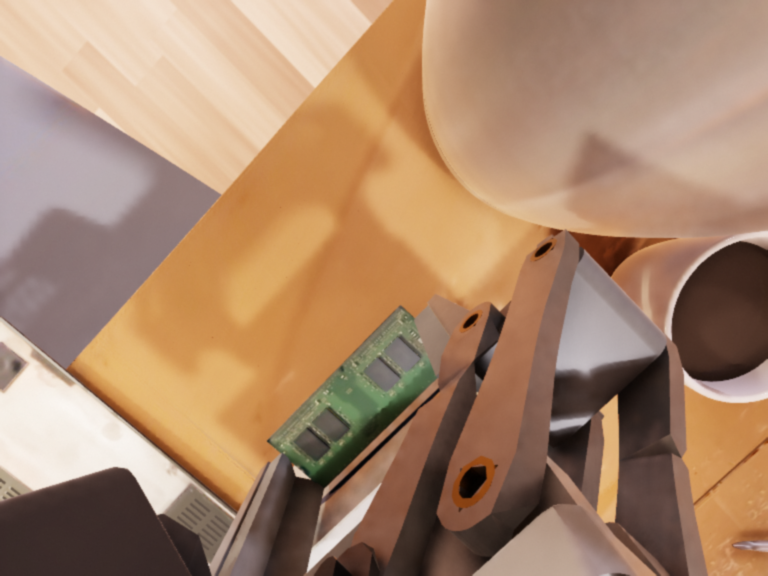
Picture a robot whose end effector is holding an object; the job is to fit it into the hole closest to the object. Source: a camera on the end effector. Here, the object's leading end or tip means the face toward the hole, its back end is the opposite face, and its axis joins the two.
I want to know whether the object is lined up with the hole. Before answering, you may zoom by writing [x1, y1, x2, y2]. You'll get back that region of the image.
[240, 270, 540, 570]
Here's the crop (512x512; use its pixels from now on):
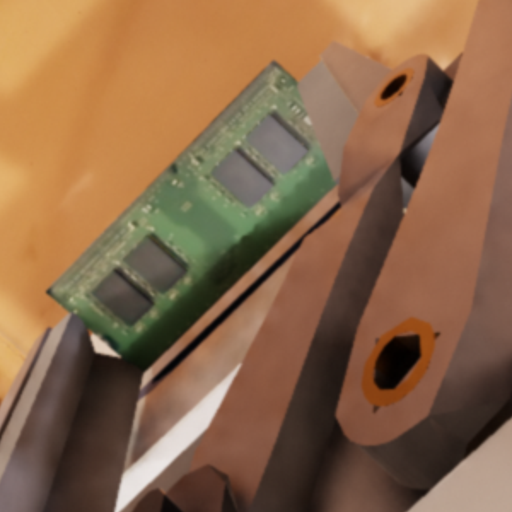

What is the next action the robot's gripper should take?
Shift the object 2.4 mm away from the camera. Then guide it straight in.
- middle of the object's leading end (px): [253, 265]
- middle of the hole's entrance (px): [266, 275]
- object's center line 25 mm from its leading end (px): [169, 188]
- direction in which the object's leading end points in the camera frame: [0.72, 0.69, 0.12]
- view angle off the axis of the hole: 68°
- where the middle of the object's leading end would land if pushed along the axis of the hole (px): [269, 279]
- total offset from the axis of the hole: 2.4 mm
